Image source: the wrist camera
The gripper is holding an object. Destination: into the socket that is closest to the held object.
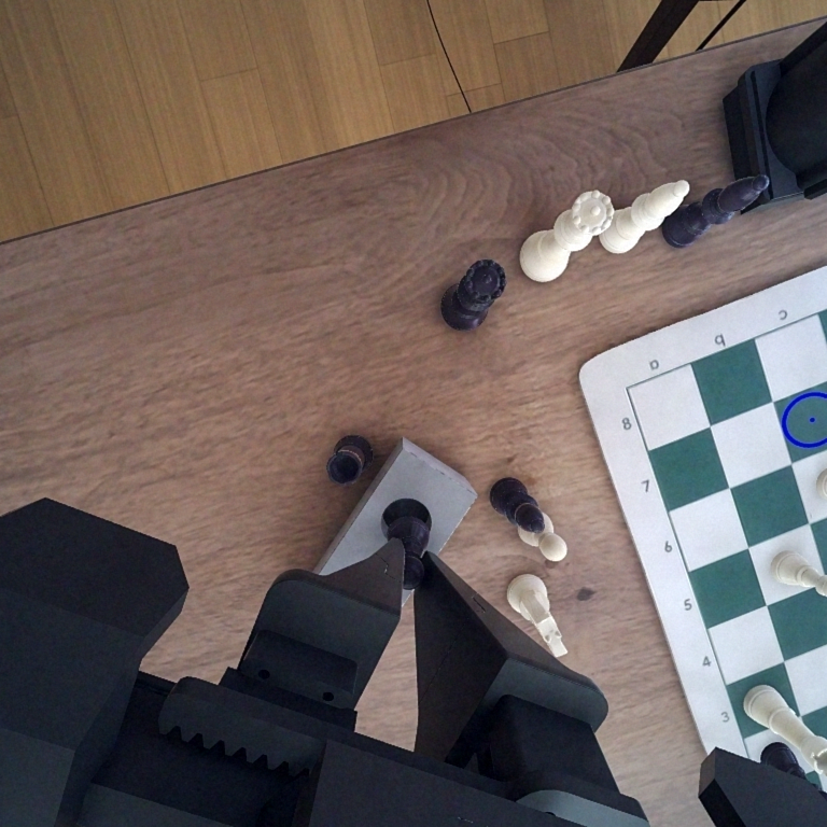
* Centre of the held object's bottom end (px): (408, 535)
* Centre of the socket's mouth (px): (406, 523)
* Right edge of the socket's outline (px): (431, 521)
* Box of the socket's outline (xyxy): [380, 498, 431, 547]
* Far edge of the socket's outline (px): (407, 547)
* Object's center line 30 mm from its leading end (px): (408, 580)
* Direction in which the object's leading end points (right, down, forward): [-0.02, -0.24, 0.97]
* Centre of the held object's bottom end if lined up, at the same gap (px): (406, 526)
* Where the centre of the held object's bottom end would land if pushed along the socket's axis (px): (407, 532)

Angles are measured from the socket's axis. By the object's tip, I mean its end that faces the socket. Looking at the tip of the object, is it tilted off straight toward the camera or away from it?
Toward

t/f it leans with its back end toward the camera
false

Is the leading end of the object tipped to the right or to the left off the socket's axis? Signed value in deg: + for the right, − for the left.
1

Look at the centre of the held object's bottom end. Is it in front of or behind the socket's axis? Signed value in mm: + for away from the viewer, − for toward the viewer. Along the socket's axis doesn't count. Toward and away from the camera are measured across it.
4.6

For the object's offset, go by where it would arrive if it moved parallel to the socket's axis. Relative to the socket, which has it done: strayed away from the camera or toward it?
away
